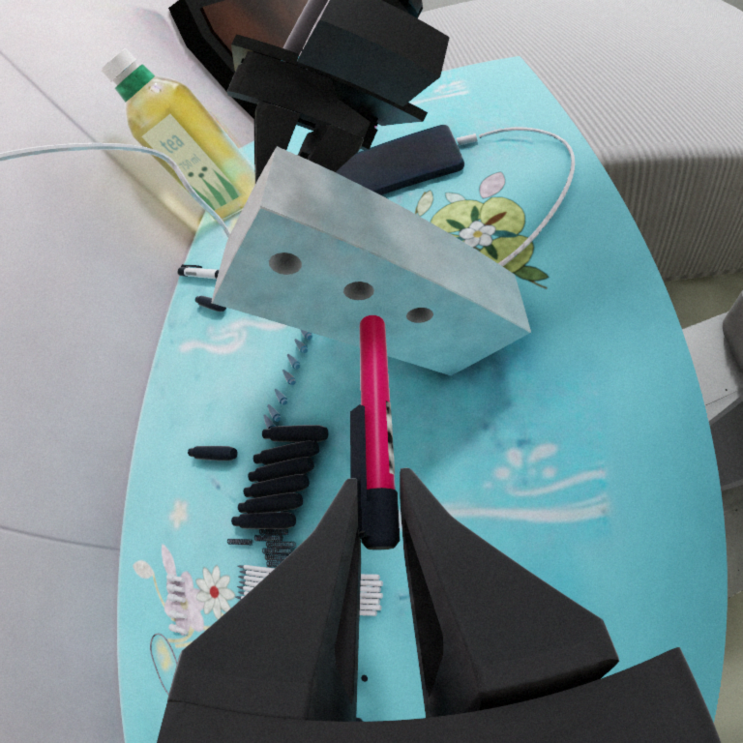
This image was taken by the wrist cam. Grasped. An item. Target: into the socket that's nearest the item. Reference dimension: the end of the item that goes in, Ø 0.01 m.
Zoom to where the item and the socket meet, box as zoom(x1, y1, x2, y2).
zoom(260, 220, 470, 430)
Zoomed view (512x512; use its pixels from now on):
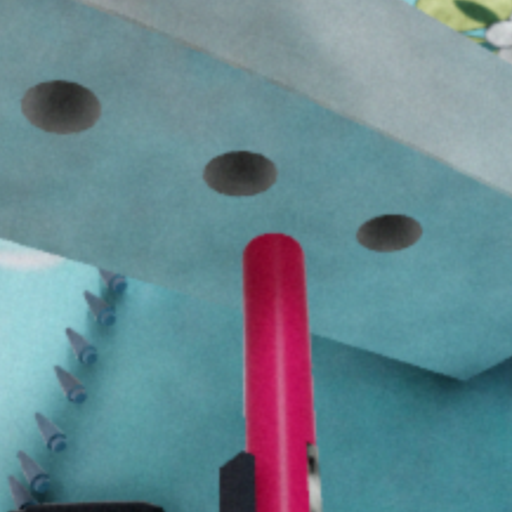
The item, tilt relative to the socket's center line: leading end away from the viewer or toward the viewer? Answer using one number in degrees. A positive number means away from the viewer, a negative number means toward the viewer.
8
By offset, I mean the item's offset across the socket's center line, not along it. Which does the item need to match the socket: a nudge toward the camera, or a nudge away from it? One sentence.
It needs a nudge away from the camera.
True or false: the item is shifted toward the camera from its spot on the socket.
True
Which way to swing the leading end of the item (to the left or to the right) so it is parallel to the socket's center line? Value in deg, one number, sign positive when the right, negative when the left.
0
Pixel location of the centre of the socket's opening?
(240, 174)
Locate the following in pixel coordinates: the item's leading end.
(273, 251)
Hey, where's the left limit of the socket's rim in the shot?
(202, 175)
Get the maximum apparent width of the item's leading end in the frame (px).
62
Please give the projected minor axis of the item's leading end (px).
40
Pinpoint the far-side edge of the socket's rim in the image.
(241, 197)
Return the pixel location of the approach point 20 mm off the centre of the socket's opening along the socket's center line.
(242, 272)
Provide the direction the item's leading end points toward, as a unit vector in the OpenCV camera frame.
[-0.03, -0.83, 0.56]
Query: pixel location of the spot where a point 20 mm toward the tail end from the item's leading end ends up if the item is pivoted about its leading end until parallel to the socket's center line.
(277, 363)
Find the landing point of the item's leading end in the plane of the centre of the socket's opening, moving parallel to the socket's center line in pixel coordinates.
(269, 166)
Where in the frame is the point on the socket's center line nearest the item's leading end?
(241, 259)
